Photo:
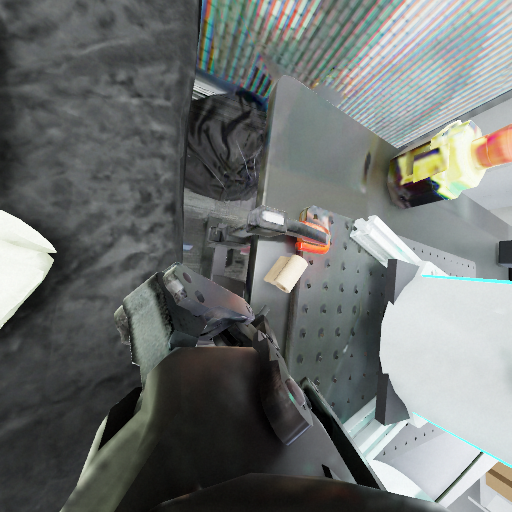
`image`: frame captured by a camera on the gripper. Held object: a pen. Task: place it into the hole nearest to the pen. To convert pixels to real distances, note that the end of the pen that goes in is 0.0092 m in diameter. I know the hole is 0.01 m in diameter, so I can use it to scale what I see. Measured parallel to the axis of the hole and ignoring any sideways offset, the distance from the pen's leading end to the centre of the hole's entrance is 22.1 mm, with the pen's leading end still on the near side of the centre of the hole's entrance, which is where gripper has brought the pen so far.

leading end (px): [267, 306]
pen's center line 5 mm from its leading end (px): [264, 311]
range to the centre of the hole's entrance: 17.3 cm
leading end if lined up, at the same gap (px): [267, 306]
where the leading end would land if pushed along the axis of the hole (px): [281, 287]
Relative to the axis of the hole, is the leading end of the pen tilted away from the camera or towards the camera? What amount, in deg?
away, 9.5 degrees
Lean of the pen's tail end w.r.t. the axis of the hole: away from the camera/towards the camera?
towards
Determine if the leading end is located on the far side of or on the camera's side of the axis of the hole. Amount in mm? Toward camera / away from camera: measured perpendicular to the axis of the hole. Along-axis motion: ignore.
Can't tell exactly from this view: probably between 7 mm to the camera's side and 9 mm to the far side. A closer look or another angle would help.
